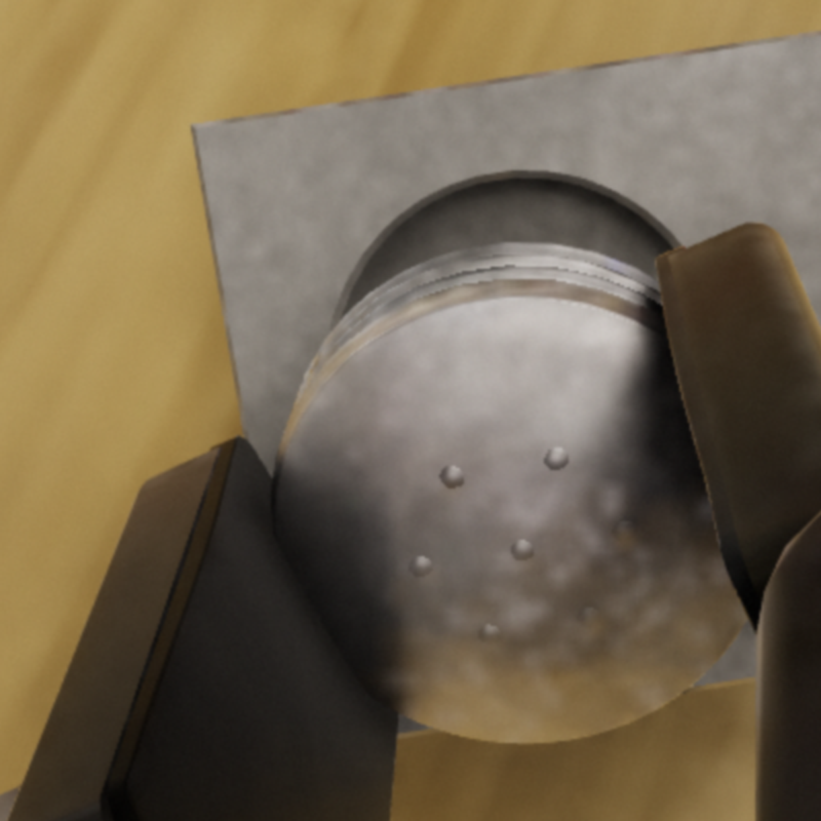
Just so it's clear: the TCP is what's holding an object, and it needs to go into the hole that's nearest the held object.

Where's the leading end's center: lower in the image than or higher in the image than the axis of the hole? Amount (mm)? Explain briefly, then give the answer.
Leading end at (525, 472), hole at (527, 375)
Gap along the axis ≈ 29.0 mm
Pushed straight in, it lands at (524, 444)
Its miss has a component of 69.4 px down in the image
Scale that way ≈ 12.36 px/mm
Offset = 69.4 / 12.36 = 5.6 mm
=> 5.6 mm lower
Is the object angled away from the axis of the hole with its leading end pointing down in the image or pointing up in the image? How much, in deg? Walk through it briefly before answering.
Leading end at (525, 472)
10 mm back along its center line: (523, 544)
If it were straight, that would be at (526, 486)
The difference has a component of 59.2 px down in the image
At about 17.06 px/mm, that's 59.2 / 17.06 = 3.5 mm
Its back end leans asin(3.5 / 10) = 20° that way, so its leading end points up in the image
=> 20° up
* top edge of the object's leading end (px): (523, 241)
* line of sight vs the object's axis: 25°
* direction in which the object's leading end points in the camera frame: [-0.02, -0.42, 0.91]
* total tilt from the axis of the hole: 20°
